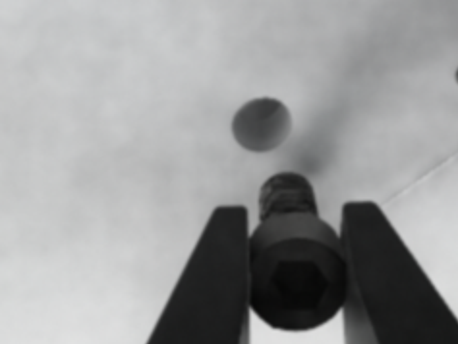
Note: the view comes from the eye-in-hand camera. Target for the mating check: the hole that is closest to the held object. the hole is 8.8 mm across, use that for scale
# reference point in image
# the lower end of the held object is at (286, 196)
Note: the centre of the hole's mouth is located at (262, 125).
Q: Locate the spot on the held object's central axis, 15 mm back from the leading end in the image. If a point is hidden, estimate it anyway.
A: (291, 239)
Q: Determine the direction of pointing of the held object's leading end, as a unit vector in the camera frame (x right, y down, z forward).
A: [-0.06, -0.27, 0.96]
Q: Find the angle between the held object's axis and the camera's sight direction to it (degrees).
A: 22
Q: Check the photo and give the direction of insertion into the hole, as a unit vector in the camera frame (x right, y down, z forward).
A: [-0.16, -0.42, 0.89]
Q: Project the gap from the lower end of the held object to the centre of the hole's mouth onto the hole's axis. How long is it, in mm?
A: 5.6 mm
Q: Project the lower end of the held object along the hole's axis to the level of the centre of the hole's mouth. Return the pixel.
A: (280, 177)
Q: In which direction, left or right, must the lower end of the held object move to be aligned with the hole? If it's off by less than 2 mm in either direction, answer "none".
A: none
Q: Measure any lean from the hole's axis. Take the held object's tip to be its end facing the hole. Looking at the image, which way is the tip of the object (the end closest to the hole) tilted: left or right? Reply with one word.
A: right
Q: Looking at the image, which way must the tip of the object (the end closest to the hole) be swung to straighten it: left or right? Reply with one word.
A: left
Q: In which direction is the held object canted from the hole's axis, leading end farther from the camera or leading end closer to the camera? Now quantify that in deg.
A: 10 degrees farther
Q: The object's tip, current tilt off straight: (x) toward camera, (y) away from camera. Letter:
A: y
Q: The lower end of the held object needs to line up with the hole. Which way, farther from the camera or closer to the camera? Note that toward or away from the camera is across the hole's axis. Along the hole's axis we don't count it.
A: closer
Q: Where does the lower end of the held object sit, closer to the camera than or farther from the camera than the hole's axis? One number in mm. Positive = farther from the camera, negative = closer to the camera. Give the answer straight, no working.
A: +9.5
